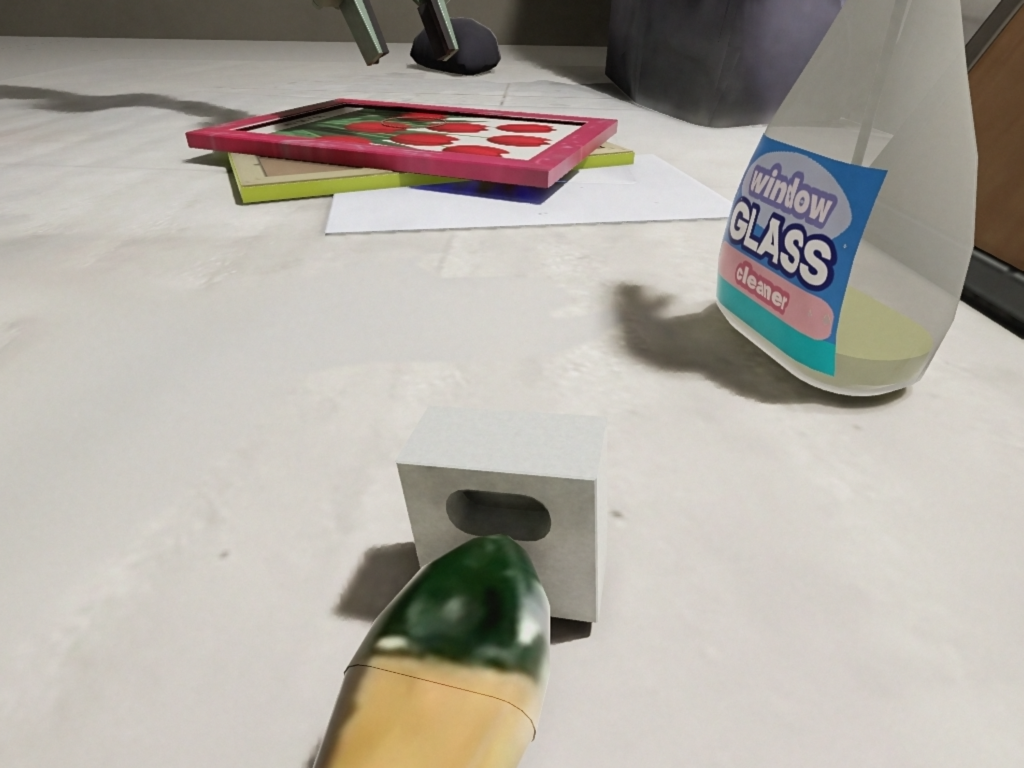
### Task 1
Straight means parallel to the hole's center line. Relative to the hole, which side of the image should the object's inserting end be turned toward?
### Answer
Left
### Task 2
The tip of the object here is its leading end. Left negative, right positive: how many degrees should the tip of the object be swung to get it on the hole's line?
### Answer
-4°
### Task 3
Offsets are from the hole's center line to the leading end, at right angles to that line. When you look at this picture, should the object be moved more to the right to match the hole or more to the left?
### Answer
left
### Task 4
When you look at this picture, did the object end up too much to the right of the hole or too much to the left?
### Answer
right
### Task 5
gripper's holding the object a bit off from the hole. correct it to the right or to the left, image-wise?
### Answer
to the left
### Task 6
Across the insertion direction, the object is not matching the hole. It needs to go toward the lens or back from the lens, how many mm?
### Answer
Toward the lens, 3 mm.
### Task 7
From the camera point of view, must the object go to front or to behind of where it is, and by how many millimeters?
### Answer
To front, 3 mm
